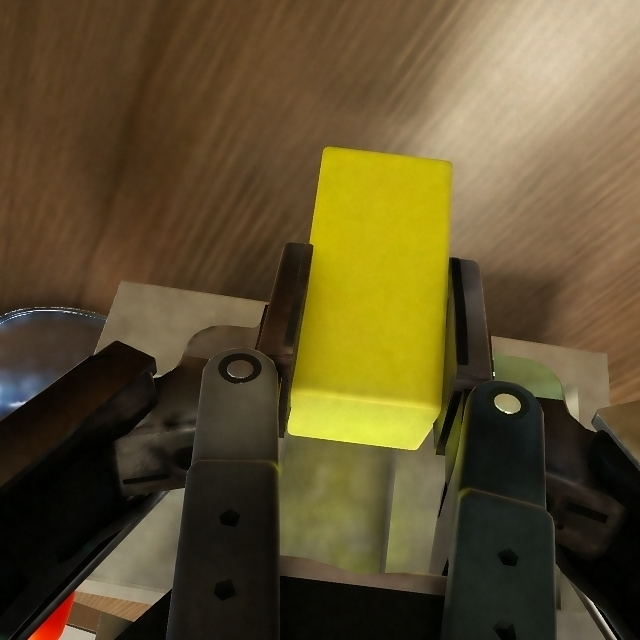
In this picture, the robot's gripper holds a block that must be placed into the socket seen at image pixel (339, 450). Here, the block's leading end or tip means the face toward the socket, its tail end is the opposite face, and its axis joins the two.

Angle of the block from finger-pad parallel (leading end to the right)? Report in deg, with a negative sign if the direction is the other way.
-1
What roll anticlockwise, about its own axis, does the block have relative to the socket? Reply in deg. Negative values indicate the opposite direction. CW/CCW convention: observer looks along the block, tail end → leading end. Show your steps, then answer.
Across its leading end, its midline runs from (303, 318) to (423, 332)
Matched to the socket, that would run from (303, 315) to (423, 335)
So it's rolled about 3° anticlockwise
So: +3
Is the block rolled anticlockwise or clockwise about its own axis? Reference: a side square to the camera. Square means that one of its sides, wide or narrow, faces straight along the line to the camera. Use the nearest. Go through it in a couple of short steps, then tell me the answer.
Across its leading end, its midline runs from (303, 318) to (423, 332)
Square to the camera, that would run from (304, 312) to (423, 338)
So it's rolled about 6° anticlockwise
So: anticlockwise
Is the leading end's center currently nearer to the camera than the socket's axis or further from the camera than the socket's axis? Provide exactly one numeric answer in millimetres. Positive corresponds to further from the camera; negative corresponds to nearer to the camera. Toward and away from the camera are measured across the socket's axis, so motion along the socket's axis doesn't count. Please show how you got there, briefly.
Leading end at (363, 325), socket at (339, 450)
Gap along the axis ≈ 29.4 mm
Pushed straight in, it lands at (355, 376)
Its miss has a component of 75.4 px further from the camera
Scale that way ≈ 3.39 px/mm
Offset = 75.4 / 3.39 = 22.2 mm
So: +22.2
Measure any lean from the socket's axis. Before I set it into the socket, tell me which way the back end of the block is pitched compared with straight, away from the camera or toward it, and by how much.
Toward the camera by 4°
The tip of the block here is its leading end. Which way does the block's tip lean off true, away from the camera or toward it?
Away
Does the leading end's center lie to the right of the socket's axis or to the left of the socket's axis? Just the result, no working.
right
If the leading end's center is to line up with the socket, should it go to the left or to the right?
left
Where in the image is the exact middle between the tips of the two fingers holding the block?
(373, 289)
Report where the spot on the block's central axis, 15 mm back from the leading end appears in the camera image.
(370, 296)
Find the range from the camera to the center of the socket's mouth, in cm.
18.1 cm
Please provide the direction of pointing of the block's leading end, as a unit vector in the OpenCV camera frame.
[-0.04, 0.44, 0.90]
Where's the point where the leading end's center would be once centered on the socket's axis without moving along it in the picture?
(346, 408)
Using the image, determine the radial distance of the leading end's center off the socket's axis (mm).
22.2 mm
